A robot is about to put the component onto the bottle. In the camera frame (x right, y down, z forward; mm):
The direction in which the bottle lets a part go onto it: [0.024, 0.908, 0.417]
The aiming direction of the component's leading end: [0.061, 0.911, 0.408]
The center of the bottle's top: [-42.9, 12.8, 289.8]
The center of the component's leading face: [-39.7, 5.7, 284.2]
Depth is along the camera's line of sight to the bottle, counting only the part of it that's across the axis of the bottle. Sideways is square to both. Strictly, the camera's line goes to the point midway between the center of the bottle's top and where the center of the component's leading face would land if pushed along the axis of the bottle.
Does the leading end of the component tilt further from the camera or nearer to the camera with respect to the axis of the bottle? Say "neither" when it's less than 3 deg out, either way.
neither
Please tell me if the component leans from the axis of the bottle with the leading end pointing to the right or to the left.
right
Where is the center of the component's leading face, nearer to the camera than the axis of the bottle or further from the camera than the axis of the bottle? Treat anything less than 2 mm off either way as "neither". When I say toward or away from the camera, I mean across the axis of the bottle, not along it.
nearer
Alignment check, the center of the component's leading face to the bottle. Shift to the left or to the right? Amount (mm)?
left, 3.0 mm
